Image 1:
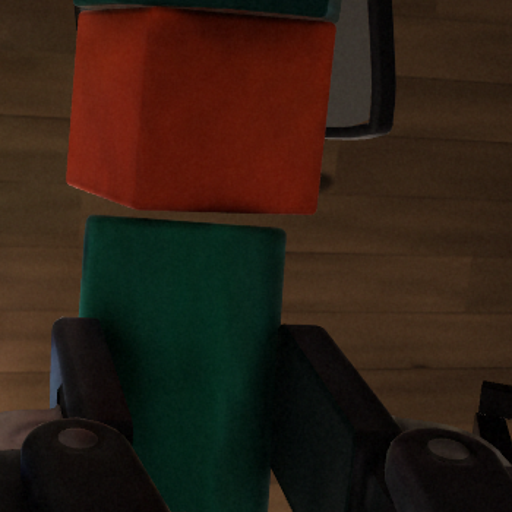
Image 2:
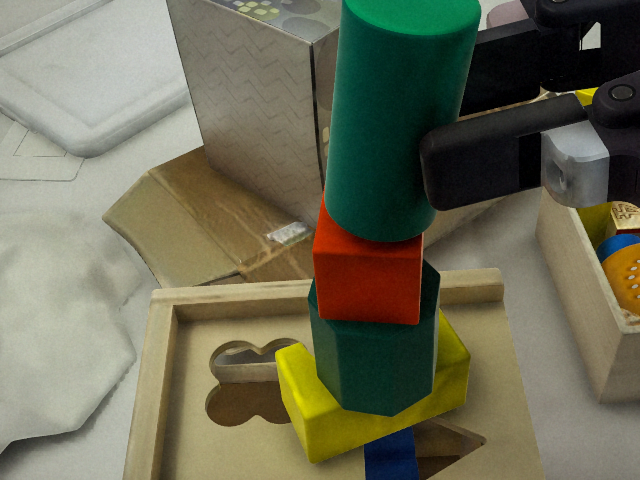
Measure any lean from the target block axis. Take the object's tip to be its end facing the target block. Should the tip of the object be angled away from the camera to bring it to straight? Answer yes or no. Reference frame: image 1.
no
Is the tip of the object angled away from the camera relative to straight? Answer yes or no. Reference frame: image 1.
yes
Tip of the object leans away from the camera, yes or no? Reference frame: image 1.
Yes
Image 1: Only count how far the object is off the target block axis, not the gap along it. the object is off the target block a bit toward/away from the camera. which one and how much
toward, 2.8 mm
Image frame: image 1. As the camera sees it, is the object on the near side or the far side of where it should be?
the near side
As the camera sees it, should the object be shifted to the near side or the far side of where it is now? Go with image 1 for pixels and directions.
the far side
